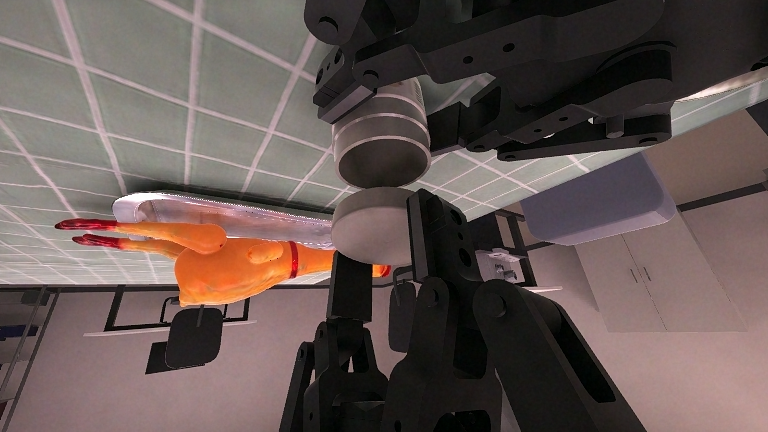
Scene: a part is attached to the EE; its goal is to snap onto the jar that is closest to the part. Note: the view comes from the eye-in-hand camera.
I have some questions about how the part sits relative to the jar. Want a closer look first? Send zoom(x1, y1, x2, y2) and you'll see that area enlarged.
zoom(310, 130, 470, 290)
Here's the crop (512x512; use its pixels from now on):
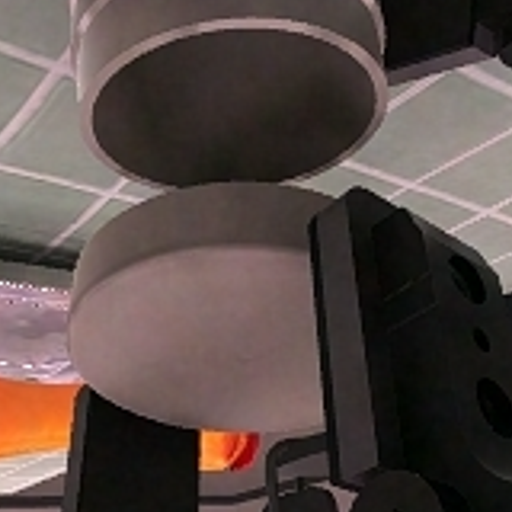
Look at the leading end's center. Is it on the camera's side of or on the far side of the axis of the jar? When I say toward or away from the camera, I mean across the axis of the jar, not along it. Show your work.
Leading end at (243, 295), jar at (235, 123)
Gap along the axis ≈ 21.5 mm
Pushed straight on, it lands at (232, 176)
Its miss has a component of 53.2 px away from the camera
Scale that way ≈ 3.27 px/mm
Offset = 53.2 / 3.27 = 16.3 mm
Final answer: far side
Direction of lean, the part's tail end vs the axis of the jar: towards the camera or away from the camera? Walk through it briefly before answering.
If it were straight, the part would be seen about 69° from end-on
It's seen about 55° from end-on
Its tail end leans 69 - 55 = 14° towards the camera, so its leading end points away from the camera
Final answer: towards
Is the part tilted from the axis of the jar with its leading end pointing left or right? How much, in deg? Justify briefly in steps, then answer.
Leading end at (243, 295)
10 mm back along its center line: (243, 350)
If it were straight, that would be at (249, 356)
The difference has a component of 5.3 px left
At about 6.56 px/mm, that's 5.3 / 6.56 = 0.8 mm
Its tail end leans asin(0.8 / 10) = 5° that way, so its leading end points right
Final answer: right, 5 degrees
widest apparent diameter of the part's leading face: 340 px
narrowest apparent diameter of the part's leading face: 196 px
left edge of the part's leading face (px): (78, 301)
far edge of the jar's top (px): (241, 195)
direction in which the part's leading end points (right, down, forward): [0.01, -0.80, 0.59]
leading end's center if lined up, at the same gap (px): (248, 254)
